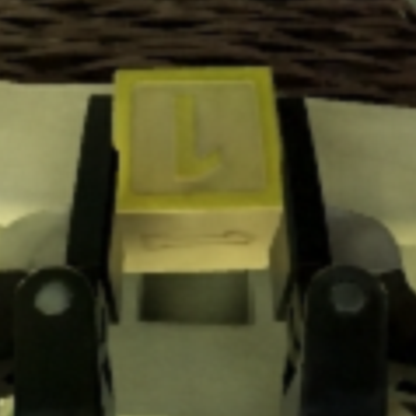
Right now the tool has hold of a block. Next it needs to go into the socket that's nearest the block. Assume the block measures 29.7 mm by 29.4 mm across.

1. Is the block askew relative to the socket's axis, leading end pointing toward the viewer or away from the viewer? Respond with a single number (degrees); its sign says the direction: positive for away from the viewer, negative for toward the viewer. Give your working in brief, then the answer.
If it were straight, the block would be seen about 30° from end-on
It's seen about 25° from end-on
Its back end leans 30 - 25 = 5° toward the viewer, so its leading end points away from the viewer
So: +5
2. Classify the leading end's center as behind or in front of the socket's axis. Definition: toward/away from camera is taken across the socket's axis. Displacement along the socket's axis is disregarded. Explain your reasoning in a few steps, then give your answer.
Leading end at (193, 207), socket at (197, 270)
Gap along the axis ≈ 43.6 mm
Pushed straight in, it lands at (188, 287)
Its miss has a component of 17.6 px toward the viewer
Scale that way ≈ 3.32 px/mm
Offset = 17.6 / 3.32 = 5.3 mm
So: In front
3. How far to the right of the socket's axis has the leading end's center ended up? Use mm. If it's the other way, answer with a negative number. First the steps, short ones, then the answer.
Leading end at (193, 207), socket at (197, 270)
Gap along the axis ≈ 43.6 mm
Pushed straight in, it lands at (188, 287)
Its miss has a component of 7.5 px to the left
Scale that way ≈ 3.73 px/mm
Offset = 7.5 / 3.73 = 2.0 mm
So: -2.0
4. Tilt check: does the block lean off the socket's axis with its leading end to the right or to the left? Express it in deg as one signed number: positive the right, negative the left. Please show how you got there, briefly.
Leading end at (193, 207)
30 mm back along its center line: (196, 134)
If it were straight, that would be at (198, 121)
The difference has a component of 0.7 px to the left
At about 5.73 px/mm, that's 0.7 / 5.73 = 0.1 mm
Its back end leans asin(0.1 / 30) = 0° that way
So: 0
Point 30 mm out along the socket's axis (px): (201, 217)
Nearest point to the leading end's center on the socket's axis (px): (204, 187)
